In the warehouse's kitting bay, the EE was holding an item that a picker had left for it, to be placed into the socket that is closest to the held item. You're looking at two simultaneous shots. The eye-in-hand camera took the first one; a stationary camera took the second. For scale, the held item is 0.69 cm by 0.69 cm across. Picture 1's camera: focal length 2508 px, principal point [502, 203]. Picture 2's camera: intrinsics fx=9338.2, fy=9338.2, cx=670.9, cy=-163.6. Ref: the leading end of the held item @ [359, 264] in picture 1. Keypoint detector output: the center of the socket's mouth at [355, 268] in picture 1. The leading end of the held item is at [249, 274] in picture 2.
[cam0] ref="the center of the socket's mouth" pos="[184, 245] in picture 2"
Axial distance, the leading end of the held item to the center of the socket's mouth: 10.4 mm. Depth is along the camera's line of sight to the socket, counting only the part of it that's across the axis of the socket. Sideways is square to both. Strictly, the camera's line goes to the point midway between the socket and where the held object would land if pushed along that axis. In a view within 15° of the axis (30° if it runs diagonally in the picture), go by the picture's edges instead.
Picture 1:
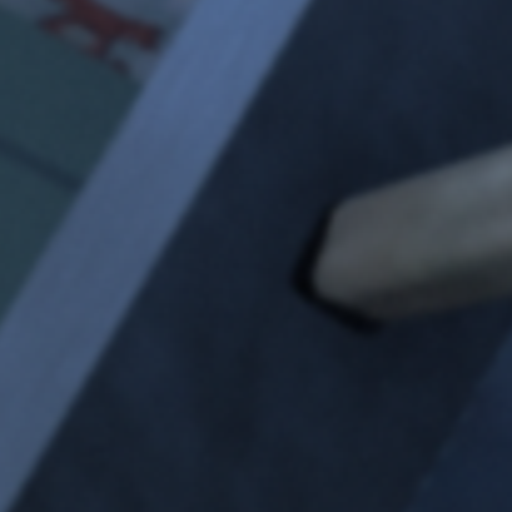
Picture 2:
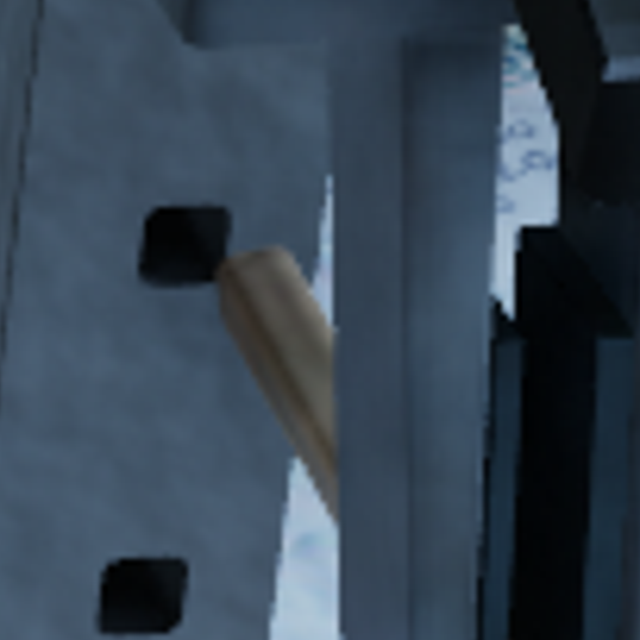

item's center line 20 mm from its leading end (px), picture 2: [312, 387]
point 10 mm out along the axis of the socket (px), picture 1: [405, 252]

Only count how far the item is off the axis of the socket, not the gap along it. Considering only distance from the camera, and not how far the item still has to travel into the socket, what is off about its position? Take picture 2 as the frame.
It is too close to the camera
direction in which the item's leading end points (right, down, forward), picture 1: [-0.41, 0.12, 0.91]

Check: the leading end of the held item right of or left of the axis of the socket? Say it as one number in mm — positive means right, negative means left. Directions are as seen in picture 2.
4
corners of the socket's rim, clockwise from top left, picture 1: [336, 191], [426, 250], [374, 345], [282, 285]
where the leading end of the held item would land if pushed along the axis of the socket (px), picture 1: [308, 280]
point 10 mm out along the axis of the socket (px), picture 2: [217, 300]
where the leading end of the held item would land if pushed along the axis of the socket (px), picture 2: [215, 218]

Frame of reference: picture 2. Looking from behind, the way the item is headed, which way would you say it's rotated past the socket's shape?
Counterclockwise.

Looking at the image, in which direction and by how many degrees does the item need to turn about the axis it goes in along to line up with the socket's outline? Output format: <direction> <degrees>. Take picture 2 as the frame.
clockwise 12

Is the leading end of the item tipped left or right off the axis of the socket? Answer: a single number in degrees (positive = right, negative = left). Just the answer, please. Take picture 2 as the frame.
1

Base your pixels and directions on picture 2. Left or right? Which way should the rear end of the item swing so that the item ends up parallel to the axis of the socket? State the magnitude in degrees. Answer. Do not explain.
right, 1 degree
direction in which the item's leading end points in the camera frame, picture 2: [-0.30, -0.43, 0.85]
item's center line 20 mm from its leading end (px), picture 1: [479, 231]
